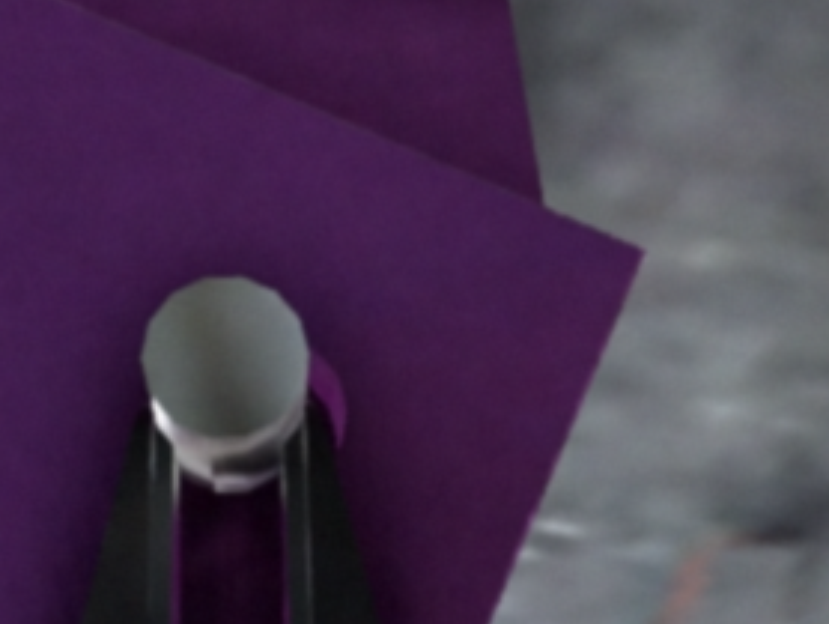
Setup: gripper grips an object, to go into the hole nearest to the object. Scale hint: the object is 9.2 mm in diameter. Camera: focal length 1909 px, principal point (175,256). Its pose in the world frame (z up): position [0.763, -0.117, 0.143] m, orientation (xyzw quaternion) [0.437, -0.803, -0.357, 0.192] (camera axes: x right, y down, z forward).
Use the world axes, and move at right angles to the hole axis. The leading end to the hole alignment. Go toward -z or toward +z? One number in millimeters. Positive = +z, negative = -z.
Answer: -0.8
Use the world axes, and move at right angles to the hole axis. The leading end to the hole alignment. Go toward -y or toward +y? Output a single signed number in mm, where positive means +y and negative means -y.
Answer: -2.1
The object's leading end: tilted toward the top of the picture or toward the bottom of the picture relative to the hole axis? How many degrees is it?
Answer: 0 degrees
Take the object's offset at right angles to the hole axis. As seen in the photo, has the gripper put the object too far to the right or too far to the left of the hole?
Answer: It has put it too far to the left.
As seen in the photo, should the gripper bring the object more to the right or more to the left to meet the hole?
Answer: It should bring it more to the right.
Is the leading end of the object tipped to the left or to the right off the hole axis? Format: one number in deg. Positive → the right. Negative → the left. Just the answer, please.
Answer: 1
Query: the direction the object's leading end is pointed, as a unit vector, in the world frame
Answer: [-0.78, 0.45, -0.44]
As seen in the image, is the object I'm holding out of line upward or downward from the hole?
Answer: downward
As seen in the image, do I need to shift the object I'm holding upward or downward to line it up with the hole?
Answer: upward
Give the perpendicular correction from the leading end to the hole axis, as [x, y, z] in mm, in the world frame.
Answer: [-0.9, -2.1, -0.8]
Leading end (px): (230,420)
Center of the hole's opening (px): (265,411)
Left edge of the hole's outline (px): (184,412)
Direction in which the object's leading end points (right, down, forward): [0.04, 0.28, 0.96]
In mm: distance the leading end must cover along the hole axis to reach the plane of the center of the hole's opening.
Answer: Unclear from nearly end-on: probably 0 to 10 mm. A look from the side would settle it.
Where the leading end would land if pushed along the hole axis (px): (230,425)
